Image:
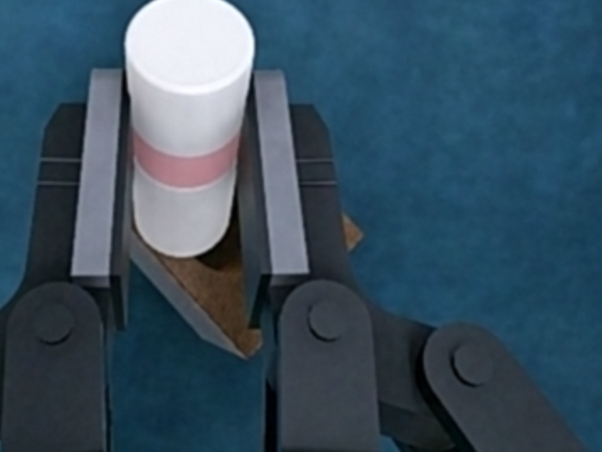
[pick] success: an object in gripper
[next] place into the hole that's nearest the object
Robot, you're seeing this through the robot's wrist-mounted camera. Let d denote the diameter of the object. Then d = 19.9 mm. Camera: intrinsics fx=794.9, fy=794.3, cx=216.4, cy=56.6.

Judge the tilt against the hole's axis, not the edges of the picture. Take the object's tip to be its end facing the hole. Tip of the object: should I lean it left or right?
Left.

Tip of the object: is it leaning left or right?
Right.

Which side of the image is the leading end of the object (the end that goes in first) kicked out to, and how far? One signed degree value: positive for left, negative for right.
-7°

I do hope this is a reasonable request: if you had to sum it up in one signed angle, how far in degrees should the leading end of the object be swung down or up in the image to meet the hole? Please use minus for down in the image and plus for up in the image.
+22°

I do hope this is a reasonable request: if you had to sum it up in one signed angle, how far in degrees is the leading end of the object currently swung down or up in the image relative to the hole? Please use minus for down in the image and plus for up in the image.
-22°

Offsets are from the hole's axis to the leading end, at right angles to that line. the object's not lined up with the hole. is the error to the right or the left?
to the left

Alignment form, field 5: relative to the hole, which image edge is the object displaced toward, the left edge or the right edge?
Left edge

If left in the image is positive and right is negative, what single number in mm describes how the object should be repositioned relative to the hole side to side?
-12 mm
